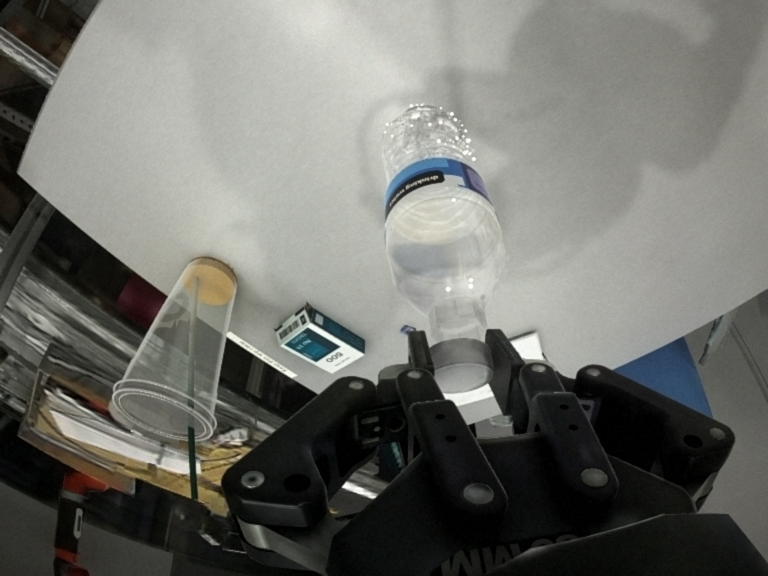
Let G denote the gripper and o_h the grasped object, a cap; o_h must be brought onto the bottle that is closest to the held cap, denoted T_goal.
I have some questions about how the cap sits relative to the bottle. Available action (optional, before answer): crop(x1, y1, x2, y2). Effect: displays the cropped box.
crop(390, 280, 520, 410)
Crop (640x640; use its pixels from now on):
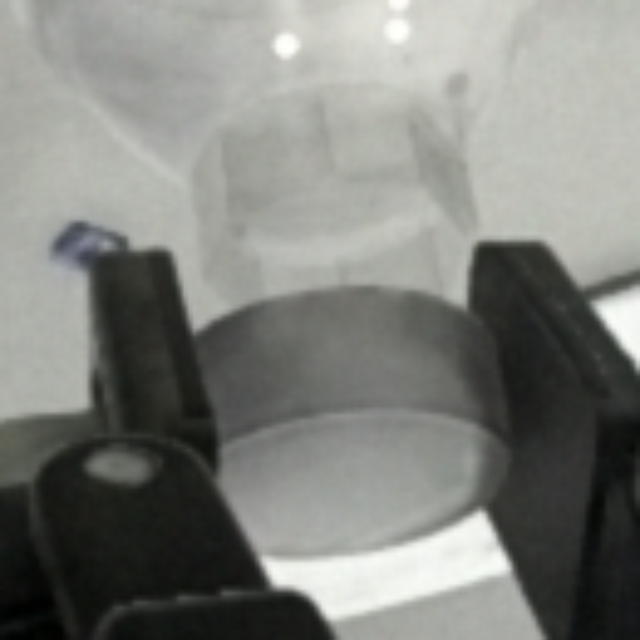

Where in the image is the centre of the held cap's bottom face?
(326, 369)

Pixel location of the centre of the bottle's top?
(341, 256)

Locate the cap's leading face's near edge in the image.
(312, 283)

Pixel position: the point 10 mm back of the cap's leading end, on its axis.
(339, 473)

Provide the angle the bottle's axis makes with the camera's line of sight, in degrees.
53

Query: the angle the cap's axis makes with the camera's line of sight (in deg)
62

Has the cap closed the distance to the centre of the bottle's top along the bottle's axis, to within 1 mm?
No

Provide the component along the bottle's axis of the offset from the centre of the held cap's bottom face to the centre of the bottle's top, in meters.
0.0070

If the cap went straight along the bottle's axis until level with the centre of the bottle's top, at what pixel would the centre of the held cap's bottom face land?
(317, 304)

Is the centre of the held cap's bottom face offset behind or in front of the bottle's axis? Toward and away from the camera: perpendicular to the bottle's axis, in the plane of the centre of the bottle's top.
Behind

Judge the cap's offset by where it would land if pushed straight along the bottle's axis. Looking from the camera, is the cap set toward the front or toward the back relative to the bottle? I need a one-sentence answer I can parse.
It is set toward the back.

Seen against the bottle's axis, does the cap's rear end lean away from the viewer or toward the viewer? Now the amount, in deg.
6° away

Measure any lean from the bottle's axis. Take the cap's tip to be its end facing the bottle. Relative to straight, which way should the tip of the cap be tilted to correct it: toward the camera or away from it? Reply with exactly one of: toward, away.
away

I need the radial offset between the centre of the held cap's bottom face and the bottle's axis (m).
0.0069
